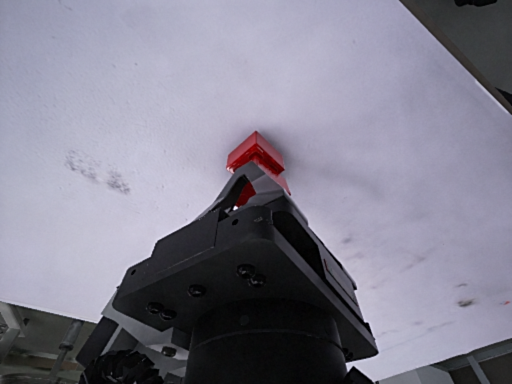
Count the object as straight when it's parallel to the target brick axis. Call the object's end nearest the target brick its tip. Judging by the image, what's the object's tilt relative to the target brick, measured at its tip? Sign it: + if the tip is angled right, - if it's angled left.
-6°
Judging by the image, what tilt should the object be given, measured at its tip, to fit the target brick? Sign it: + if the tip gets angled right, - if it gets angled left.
6°
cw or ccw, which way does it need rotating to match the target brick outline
cw
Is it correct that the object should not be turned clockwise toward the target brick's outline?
No
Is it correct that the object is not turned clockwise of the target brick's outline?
Yes
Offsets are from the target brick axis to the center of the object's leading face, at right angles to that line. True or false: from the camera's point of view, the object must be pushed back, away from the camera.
False
